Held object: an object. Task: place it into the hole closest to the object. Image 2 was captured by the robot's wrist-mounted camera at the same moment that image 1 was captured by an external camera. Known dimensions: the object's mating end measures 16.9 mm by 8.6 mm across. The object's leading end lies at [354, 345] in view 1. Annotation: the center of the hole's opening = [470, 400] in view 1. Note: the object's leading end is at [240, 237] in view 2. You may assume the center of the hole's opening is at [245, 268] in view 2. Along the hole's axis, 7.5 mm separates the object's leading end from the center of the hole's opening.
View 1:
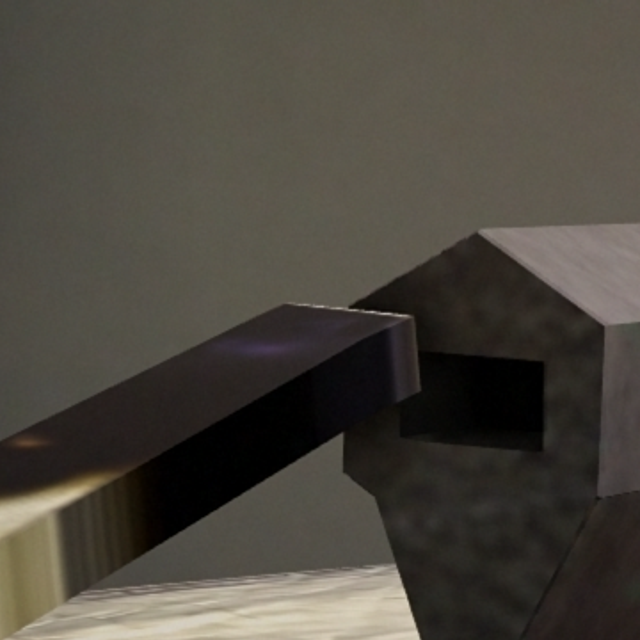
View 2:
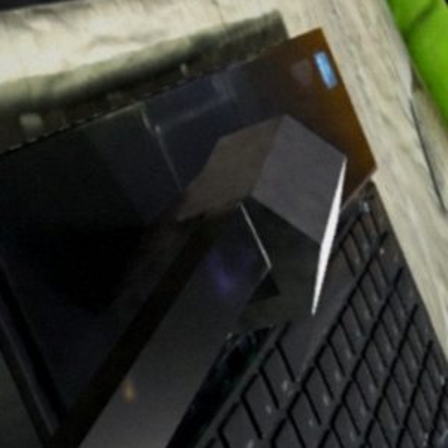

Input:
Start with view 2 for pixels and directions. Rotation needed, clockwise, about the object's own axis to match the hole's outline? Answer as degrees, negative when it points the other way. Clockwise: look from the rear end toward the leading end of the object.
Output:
-1

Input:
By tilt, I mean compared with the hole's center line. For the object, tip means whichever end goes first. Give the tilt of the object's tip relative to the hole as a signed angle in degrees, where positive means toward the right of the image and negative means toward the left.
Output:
+7°

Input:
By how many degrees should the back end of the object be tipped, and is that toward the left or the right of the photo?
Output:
7°, toward the right.

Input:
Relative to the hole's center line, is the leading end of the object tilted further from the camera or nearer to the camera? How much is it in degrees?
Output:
9° nearer

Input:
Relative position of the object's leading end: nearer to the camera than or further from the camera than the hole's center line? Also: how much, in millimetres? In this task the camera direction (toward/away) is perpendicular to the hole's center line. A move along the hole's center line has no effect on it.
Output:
11.7 mm nearer

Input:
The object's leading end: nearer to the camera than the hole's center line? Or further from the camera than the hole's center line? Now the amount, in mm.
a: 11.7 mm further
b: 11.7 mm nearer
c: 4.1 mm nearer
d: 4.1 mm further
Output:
b
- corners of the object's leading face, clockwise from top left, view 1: [284, 302], [421, 313], [424, 388], [289, 376]
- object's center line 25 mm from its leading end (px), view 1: [243, 403]
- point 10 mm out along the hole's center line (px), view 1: [428, 406]
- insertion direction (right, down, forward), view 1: [0.45, -0.14, 0.88]
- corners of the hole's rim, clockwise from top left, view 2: [207, 241], [247, 228], [282, 295], [242, 306]
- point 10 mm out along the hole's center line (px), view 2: [236, 292]
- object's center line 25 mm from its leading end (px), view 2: [195, 309]
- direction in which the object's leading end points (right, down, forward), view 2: [0.42, -0.58, 0.70]
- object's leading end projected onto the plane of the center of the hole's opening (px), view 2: [247, 221]
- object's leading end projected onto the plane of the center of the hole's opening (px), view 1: [387, 342]
